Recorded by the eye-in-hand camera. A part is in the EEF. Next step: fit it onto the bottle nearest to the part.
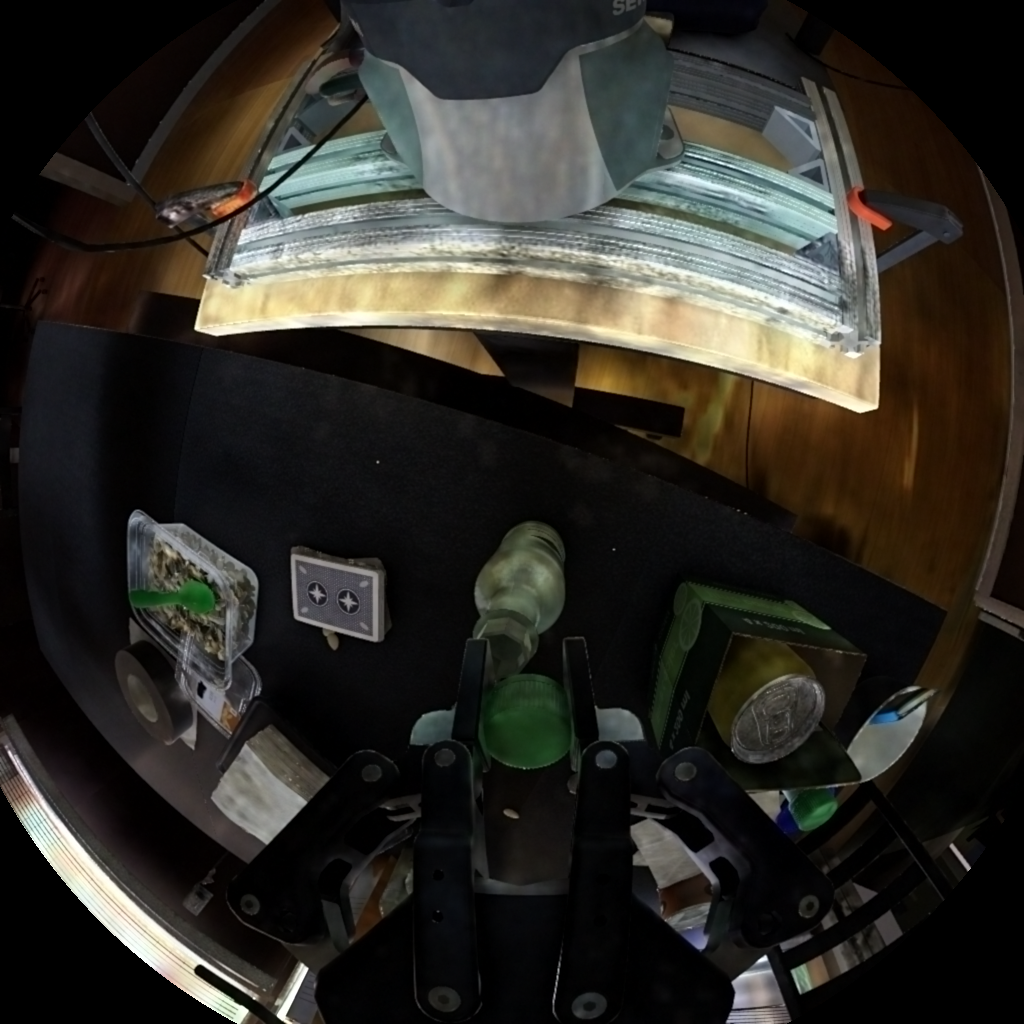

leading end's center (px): (528, 707)
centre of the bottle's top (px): (499, 655)
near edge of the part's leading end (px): (537, 674)
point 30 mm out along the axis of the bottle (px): (484, 701)
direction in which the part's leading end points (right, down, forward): [0.06, -0.18, 0.98]
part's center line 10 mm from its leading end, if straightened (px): (525, 726)
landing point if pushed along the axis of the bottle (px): (534, 668)
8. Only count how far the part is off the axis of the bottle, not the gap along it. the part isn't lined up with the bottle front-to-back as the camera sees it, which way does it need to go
forward, toward the camera
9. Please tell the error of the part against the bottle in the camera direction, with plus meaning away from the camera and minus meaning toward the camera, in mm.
+2.1 mm
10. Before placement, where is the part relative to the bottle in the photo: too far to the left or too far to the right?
It's too far to the right.
